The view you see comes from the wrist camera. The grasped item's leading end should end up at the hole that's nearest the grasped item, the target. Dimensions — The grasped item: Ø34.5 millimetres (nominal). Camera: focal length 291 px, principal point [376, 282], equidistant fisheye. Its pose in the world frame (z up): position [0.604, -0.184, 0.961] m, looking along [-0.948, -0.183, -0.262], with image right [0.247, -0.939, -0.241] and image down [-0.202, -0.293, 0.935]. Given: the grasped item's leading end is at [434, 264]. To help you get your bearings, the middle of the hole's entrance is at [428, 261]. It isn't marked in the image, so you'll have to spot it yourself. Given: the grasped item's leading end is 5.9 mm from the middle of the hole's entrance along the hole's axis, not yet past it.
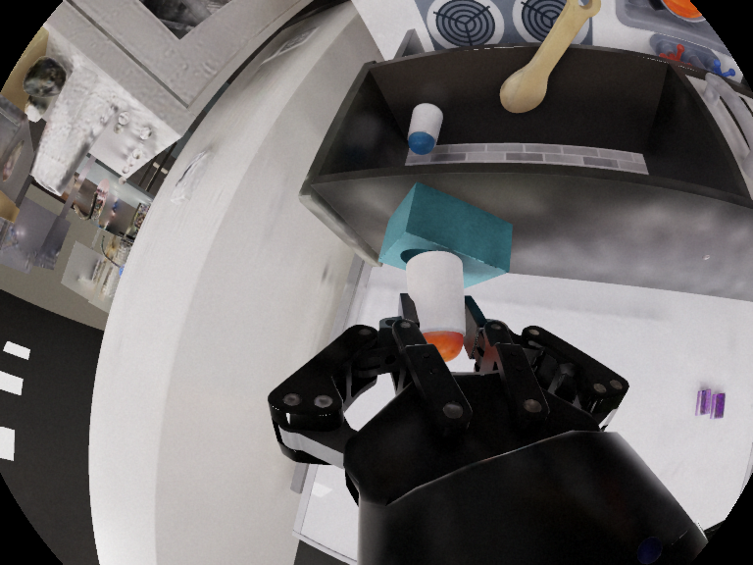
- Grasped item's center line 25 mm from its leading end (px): [436, 303]
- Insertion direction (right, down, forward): [0.24, -0.93, 0.26]
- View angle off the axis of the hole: 68°
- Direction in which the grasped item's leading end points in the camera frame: [0.03, -0.90, 0.44]
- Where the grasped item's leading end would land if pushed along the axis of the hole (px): [435, 256]
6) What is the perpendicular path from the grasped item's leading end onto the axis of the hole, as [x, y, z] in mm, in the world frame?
[-12.3, -0.2, 0.0]
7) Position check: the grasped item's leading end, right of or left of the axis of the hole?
Right
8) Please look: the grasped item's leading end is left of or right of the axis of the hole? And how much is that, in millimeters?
Right, 4.2 mm
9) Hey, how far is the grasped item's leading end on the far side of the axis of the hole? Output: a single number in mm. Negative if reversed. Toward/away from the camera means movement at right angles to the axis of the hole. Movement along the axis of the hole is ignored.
-11.6
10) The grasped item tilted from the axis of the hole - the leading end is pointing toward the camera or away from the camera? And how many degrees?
Away, 9°
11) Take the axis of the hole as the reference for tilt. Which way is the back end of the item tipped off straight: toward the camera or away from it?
The back end is tipped toward the camera.
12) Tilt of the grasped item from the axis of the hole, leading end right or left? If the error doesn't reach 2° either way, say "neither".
Left
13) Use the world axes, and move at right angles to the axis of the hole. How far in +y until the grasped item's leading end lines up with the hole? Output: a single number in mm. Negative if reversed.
-0.2
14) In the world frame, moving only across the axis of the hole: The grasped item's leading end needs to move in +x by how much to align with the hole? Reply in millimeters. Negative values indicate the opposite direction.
-12.3
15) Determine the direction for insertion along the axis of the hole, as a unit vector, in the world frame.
[0.00, 0.00, -1.00]
